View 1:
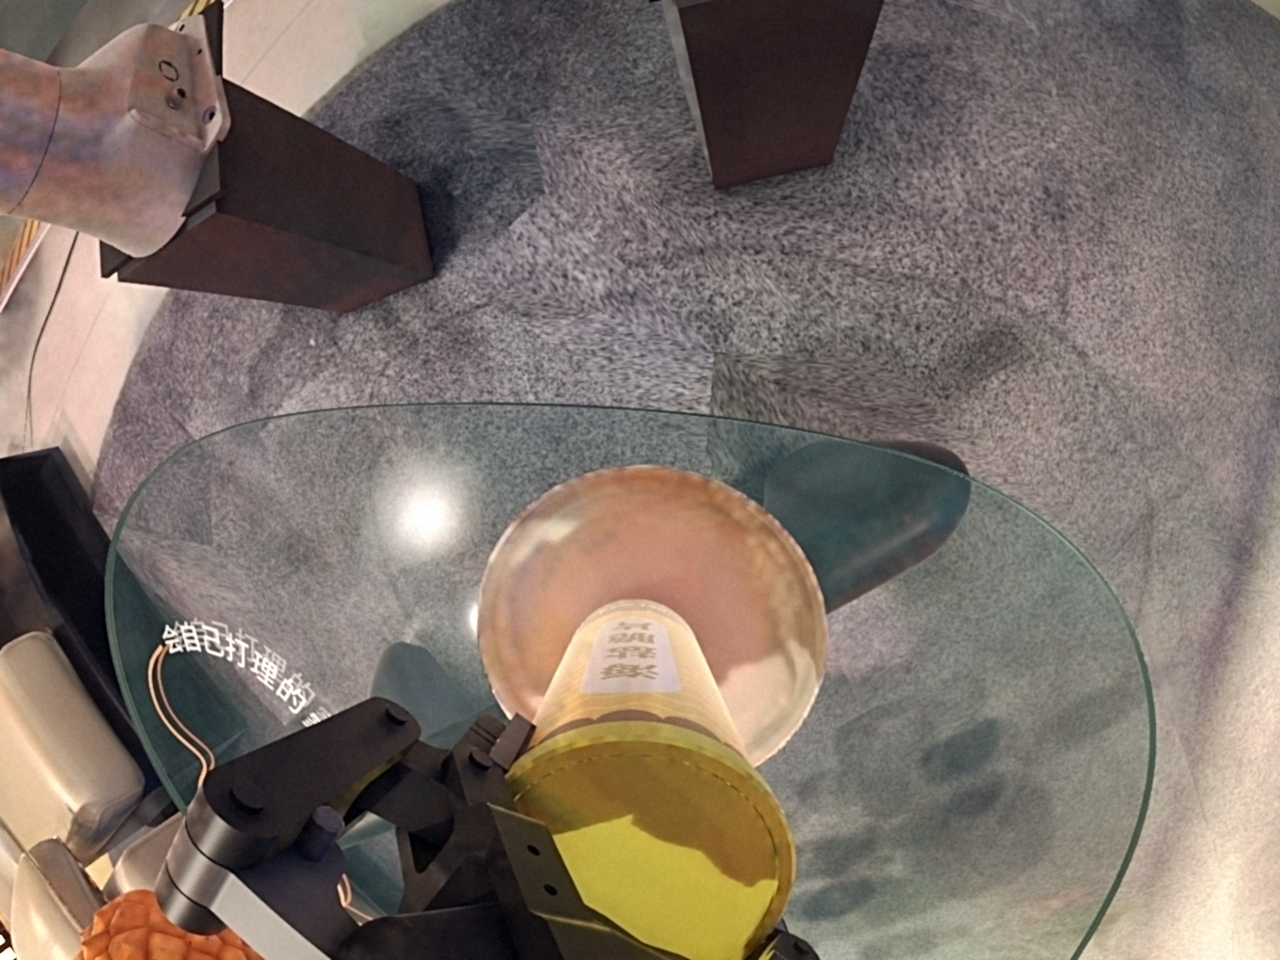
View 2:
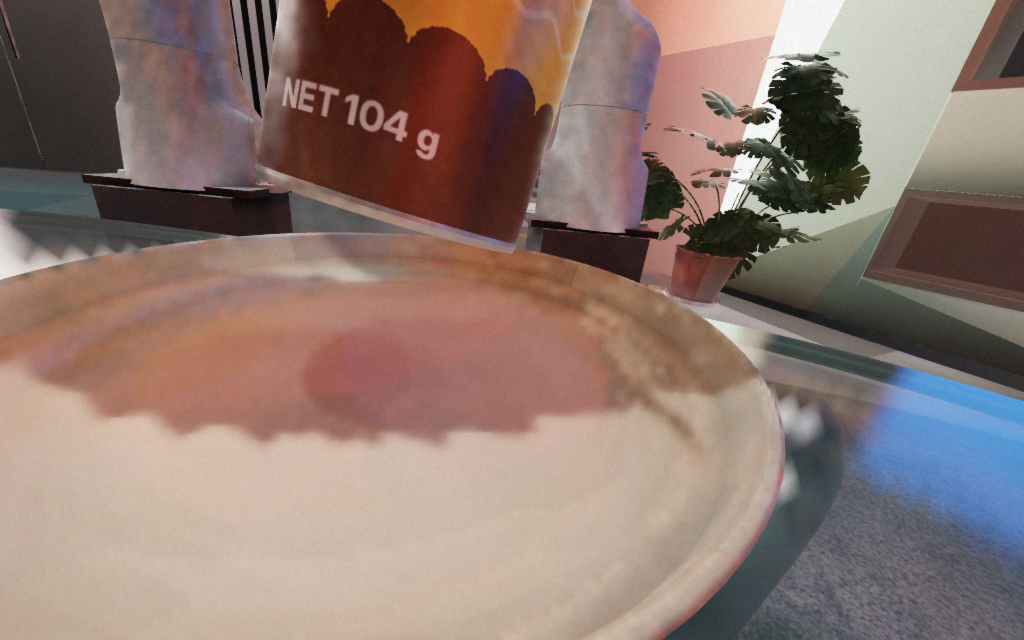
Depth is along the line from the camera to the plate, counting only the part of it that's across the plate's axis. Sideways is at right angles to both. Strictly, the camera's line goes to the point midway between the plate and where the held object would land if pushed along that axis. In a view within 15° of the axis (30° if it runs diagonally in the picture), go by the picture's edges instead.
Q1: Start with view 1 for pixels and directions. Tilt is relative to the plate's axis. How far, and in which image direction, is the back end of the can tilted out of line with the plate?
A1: 5.5° to the right

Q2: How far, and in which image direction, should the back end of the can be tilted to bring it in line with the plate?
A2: 5.5° to the left

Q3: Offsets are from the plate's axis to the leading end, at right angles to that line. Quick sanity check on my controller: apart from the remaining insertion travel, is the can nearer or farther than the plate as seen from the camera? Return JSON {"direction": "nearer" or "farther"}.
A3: {"direction": "farther"}

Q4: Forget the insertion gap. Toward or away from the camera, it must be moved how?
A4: Toward the camera

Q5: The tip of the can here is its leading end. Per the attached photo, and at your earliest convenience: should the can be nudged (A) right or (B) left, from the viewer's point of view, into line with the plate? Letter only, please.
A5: A

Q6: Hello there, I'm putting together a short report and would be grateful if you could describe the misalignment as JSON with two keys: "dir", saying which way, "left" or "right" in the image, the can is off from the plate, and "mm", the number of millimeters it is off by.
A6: {"dir": "left", "mm": 1.6}

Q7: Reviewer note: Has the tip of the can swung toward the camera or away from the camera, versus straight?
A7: The tip has swung 13.2° away from the camera.

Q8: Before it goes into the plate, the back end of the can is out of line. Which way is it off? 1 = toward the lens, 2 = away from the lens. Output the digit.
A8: 1

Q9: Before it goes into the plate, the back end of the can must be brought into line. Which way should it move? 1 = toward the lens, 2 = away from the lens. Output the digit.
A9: 2
